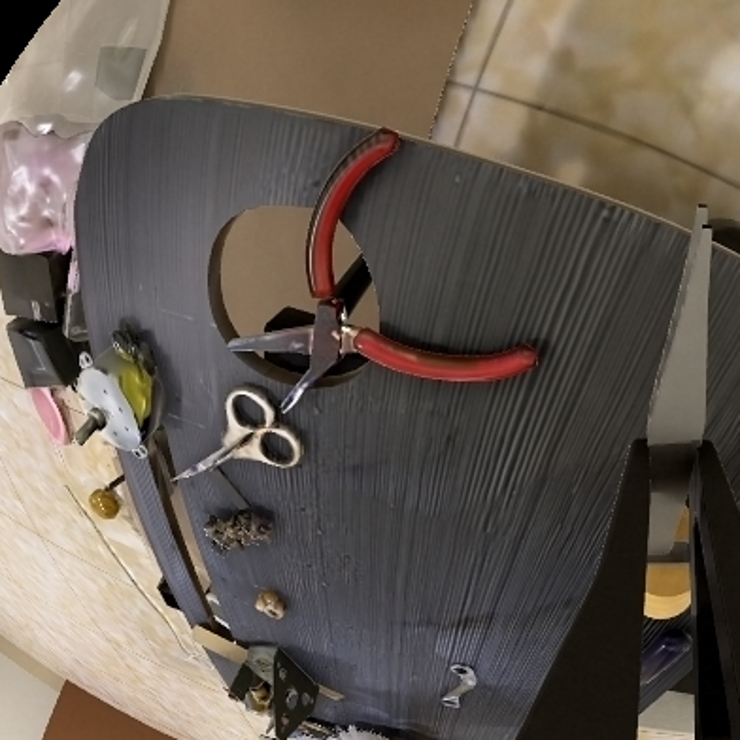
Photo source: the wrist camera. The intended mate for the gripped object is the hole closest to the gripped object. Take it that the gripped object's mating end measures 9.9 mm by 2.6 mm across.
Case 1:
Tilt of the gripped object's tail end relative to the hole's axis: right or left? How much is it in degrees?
0 degrees
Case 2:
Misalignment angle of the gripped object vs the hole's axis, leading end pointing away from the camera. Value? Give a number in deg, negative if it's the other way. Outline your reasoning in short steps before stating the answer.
Leading end at (657, 550)
50 mm back along its center line: (668, 471)
If it were straight, that would be at (664, 487)
The difference has a component of 16.2 px away from the camera
At about 4.21 px/mm, that's 16.2 / 4.21 = 3.8 mm
Its tail end leans asin(3.8 / 50) = 4° that way, so its leading end points towards the camera
Answer: -4
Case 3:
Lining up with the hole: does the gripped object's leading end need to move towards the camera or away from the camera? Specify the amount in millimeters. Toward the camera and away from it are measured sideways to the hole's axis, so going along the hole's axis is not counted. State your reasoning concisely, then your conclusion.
Leading end at (657, 550), hole at (665, 552)
Gap along the axis ≈ 0.5 mm
Pushed straight in, it lands at (657, 550)
Its miss has a component of 0.5 px away from the camera
Scale that way ≈ 3.13 px/mm
Offset = 0.5 / 3.13 = 0.2 mm
Answer: Towards, 0.2 mm
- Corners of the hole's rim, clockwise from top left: (642, 541), (688, 541), (689, 563), (642, 563)
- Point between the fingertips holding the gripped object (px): (670, 449)
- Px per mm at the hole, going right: 3.3
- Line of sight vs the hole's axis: 16 degrees
